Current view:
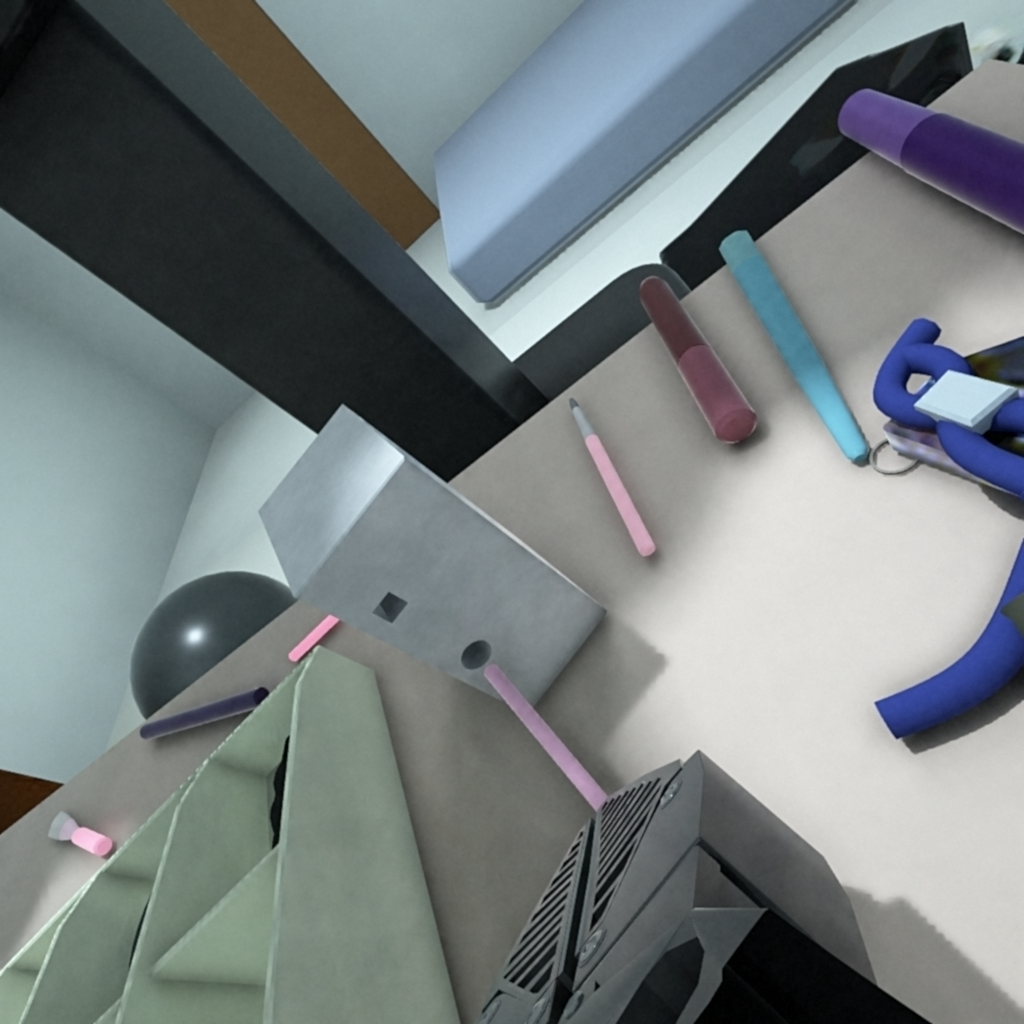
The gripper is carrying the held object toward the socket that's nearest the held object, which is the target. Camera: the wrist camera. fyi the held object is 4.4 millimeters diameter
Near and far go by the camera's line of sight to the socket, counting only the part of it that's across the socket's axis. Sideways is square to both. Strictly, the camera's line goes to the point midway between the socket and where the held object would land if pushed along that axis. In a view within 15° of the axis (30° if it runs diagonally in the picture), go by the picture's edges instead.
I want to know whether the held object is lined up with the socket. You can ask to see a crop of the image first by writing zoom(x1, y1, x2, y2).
zoom(420, 620, 560, 760)
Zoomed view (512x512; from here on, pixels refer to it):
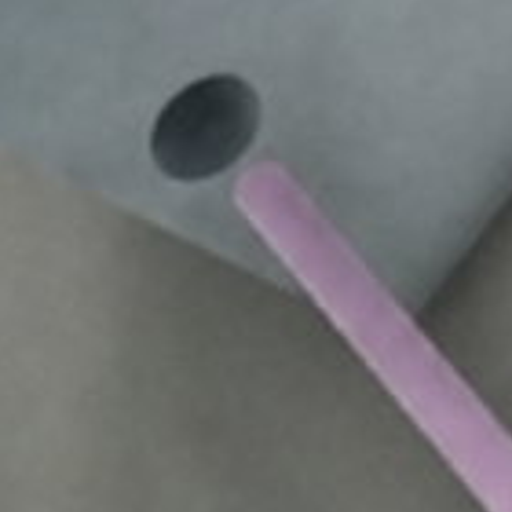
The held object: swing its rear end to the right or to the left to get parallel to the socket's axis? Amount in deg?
Left, 1°
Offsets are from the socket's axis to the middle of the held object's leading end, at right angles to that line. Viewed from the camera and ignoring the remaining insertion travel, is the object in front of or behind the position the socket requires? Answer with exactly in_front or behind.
behind
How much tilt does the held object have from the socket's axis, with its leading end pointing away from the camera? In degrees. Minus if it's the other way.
-17
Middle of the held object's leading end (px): (251, 176)
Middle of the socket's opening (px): (206, 128)
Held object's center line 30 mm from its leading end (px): (491, 463)
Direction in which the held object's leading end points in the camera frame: [-0.60, -0.54, 0.59]
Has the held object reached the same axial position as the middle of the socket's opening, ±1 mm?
No
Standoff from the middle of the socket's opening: 0.0068 m
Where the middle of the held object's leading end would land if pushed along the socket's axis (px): (214, 130)
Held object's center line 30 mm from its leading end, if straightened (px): (444, 419)
